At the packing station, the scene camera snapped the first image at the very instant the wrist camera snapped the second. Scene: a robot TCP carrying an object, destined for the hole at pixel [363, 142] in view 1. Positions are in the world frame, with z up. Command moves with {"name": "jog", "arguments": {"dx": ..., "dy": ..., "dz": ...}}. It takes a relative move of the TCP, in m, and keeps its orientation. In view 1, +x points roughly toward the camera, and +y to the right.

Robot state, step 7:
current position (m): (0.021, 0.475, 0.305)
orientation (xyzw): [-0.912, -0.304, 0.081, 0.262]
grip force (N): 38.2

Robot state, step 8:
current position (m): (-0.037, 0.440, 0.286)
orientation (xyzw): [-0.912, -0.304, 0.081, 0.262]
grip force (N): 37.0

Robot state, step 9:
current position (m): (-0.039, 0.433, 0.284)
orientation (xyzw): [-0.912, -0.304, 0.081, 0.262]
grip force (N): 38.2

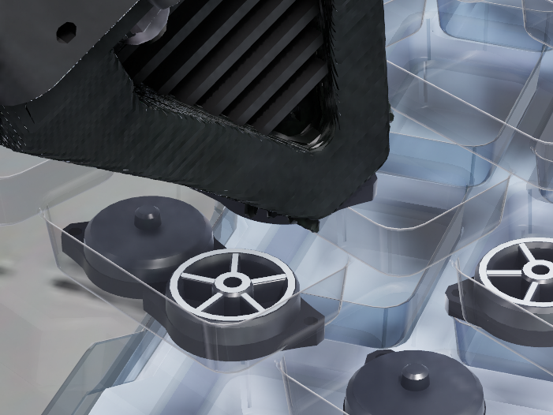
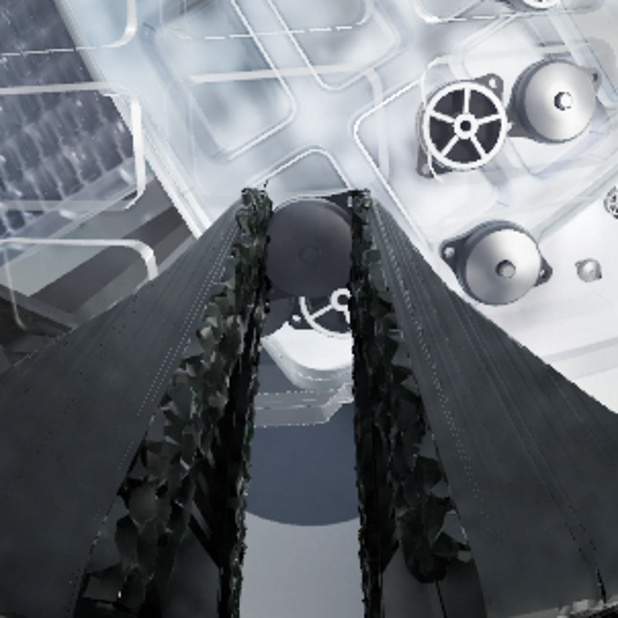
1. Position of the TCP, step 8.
(-0.037, 0.440, 0.286)

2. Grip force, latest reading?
38.2 N

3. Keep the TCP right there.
{"name": "jog", "arguments": {"dx": 0.000, "dy": 0.000, "dz": 0.000}}

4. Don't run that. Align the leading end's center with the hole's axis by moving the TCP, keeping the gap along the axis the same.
{"name": "jog", "arguments": {"dx": -0.017, "dy": 0.012, "dz": 0.000}}
